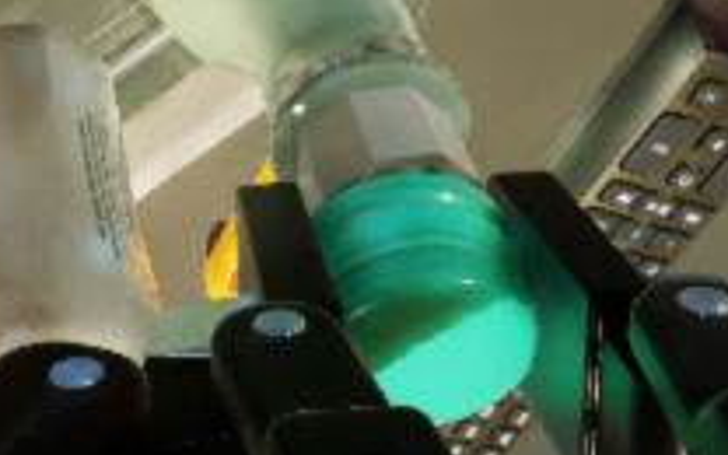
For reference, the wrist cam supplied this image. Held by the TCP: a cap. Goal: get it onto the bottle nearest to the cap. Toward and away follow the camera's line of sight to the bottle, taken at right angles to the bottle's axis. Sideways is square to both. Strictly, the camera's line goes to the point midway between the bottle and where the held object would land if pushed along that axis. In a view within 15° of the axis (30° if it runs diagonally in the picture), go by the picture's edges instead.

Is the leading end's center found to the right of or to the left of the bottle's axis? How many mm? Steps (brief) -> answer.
Leading end at (398,251), bottle at (401,217)
Gap along the axis ≈ 5.1 mm
Pushed straight on, it lands at (387,222)
Its miss has a component of 14.9 px left
Scale that way ≈ 8.34 px/mm
Offset = 14.9 / 8.34 = 1.8 mm
Answer: left, 1.8 mm
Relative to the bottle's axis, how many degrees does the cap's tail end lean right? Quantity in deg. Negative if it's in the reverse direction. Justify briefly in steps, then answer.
Leading end at (398,251)
10 mm back along its center line: (414,315)
If it were straight, that would be at (422,313)
The difference has a component of 8.7 px left
At about 8.96 px/mm, that's 8.7 / 8.96 = 1.0 mm
Its tail end leans asin(1.0 / 10) = 6° that way, so its leading end points right
Answer: -6
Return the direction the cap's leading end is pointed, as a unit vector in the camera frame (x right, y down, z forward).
[-0.06, -0.65, 0.76]
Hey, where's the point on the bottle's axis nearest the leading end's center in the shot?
(413,246)
